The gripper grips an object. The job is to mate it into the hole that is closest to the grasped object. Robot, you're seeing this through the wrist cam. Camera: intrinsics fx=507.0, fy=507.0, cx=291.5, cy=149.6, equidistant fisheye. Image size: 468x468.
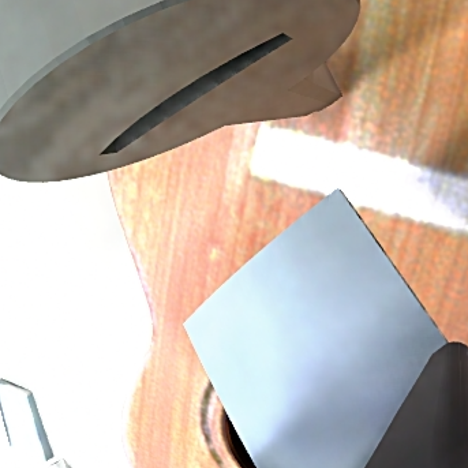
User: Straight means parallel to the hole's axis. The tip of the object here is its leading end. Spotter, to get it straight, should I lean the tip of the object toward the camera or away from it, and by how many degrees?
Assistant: Toward the camera, 25°
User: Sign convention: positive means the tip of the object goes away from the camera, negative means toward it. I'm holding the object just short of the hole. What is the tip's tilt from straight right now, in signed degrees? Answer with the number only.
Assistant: 25
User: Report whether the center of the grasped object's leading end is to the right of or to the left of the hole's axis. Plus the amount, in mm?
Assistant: left, 0.2 mm
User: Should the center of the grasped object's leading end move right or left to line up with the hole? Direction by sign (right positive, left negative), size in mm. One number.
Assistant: 0.2
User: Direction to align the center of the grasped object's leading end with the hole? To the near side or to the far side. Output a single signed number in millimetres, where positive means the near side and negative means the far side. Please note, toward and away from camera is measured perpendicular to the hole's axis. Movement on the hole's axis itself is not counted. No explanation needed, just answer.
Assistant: 0.6
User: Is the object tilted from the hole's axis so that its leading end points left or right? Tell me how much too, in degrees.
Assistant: left, 4°
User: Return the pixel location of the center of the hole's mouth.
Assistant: (181, 99)
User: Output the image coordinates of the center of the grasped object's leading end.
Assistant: (253, 263)
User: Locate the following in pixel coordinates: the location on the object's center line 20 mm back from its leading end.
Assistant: (322, 380)
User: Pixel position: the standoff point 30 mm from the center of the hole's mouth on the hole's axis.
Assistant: (264, 281)
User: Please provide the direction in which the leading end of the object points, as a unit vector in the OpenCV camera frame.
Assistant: [-0.49, -0.71, 0.51]
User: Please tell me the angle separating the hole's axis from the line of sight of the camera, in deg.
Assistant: 73°
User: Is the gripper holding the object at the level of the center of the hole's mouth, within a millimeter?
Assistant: no
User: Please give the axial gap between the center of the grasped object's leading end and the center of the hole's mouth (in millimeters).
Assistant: 26.9 mm
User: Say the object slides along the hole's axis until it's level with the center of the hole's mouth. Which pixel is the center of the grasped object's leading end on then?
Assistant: (180, 101)
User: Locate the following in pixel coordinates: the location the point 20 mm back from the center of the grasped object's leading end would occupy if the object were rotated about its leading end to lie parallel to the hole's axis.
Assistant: (311, 380)
